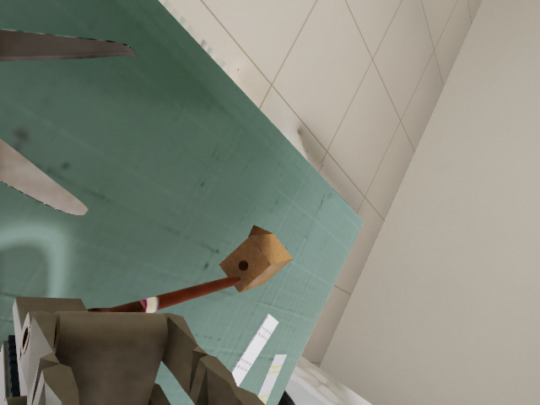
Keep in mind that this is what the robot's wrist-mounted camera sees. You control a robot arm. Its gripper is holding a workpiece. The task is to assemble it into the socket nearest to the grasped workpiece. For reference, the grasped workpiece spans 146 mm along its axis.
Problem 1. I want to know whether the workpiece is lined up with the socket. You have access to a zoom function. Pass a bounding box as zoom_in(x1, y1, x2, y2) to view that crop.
zoom_in(200, 230, 300, 330)
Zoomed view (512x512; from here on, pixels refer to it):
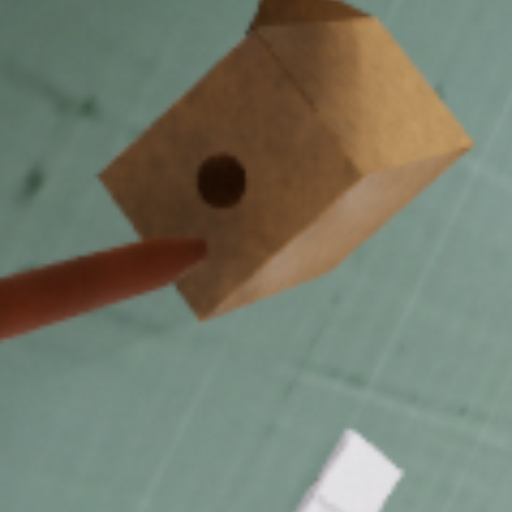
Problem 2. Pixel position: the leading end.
[196, 250]
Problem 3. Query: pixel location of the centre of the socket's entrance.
[221, 181]
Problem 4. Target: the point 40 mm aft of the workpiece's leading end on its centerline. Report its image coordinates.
[45, 298]
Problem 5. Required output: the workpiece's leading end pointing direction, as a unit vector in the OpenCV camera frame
[0.36, 0.05, 0.93]
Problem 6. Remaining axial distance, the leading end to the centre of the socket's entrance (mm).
6.4 mm
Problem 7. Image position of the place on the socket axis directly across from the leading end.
[200, 186]
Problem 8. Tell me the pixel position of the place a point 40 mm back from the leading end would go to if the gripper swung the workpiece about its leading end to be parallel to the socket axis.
[42, 299]
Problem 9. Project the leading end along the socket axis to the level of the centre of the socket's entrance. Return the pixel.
[217, 244]
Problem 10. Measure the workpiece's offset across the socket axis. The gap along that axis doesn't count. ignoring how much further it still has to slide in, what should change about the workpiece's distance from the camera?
make it closer
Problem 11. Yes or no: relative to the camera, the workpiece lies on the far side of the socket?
Yes
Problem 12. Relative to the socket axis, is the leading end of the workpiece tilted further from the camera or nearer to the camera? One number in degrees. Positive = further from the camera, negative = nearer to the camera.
+1
